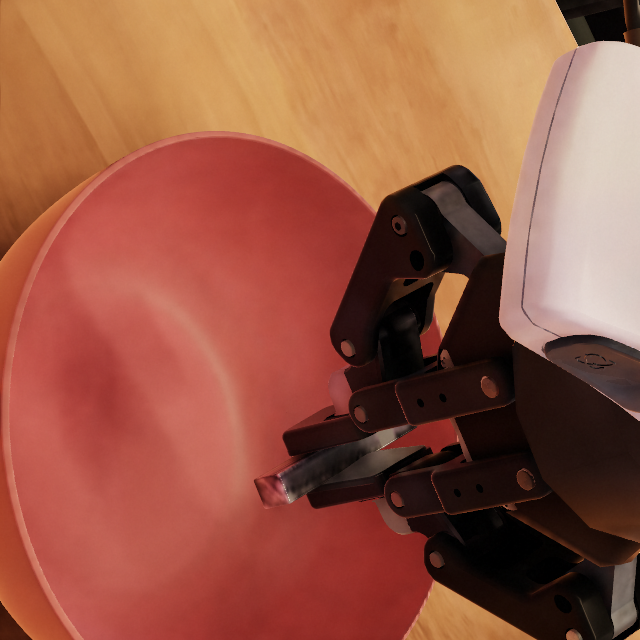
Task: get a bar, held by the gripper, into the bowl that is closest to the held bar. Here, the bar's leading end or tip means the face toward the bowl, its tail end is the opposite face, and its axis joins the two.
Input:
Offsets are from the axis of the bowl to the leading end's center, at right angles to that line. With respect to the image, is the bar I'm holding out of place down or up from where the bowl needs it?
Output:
down
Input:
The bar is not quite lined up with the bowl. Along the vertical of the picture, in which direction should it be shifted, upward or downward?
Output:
Upward
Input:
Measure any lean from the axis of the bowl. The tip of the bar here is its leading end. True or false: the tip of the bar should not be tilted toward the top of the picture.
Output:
False
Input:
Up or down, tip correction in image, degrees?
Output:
Up 4.0°
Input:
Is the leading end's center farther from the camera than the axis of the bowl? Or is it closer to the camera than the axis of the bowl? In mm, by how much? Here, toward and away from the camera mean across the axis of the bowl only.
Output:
Farther, 23.3 mm
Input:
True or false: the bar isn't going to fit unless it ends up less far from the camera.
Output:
True
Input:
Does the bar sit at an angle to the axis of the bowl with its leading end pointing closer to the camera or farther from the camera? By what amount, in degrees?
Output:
Farther, 0.5°
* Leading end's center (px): (323, 456)
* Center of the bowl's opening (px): (252, 428)
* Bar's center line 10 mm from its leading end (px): (347, 451)
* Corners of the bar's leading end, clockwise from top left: (252, 480), (379, 405), (391, 433), (264, 509)
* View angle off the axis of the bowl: 41.6°
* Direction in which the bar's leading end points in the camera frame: [-0.67, 0.18, 0.72]
